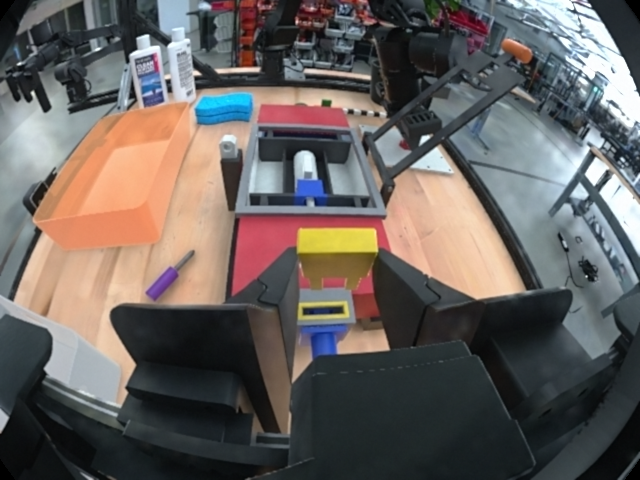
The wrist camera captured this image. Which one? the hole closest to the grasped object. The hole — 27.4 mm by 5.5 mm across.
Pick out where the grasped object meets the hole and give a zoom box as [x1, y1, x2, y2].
[270, 150, 460, 340]
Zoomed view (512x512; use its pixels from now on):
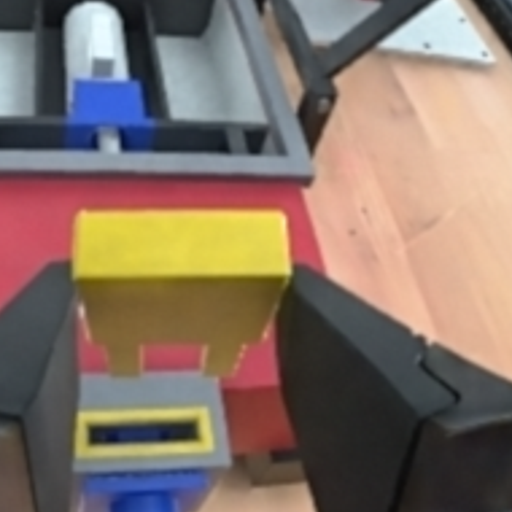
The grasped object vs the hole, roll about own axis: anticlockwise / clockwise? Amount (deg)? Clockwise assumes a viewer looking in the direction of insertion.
Clockwise, 5 degrees
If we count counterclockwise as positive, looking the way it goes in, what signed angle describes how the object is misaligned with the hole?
-5°
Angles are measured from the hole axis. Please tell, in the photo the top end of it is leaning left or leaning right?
left
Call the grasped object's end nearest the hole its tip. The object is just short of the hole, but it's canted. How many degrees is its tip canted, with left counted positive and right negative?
-5°
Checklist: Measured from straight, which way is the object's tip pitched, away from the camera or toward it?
The tip is pitched 12° away from the camera.
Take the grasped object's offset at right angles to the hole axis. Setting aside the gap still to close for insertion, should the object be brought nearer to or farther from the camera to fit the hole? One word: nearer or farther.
nearer
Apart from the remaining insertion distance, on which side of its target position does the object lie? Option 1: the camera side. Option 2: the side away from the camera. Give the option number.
2
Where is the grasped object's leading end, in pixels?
(171, 374)
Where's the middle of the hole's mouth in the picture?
(144, 432)
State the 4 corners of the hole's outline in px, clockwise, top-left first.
(86, 421), (198, 417), (202, 441), (87, 446)
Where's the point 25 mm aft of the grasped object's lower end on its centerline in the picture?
(174, 333)
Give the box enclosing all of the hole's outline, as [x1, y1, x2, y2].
[86, 417, 202, 446]
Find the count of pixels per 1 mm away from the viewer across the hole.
3.7
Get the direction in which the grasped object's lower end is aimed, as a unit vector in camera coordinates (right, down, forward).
[0.02, 0.47, 0.88]
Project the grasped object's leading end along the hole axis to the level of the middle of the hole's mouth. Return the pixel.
(152, 425)
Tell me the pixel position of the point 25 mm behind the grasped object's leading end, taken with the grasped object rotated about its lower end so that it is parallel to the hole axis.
(193, 313)
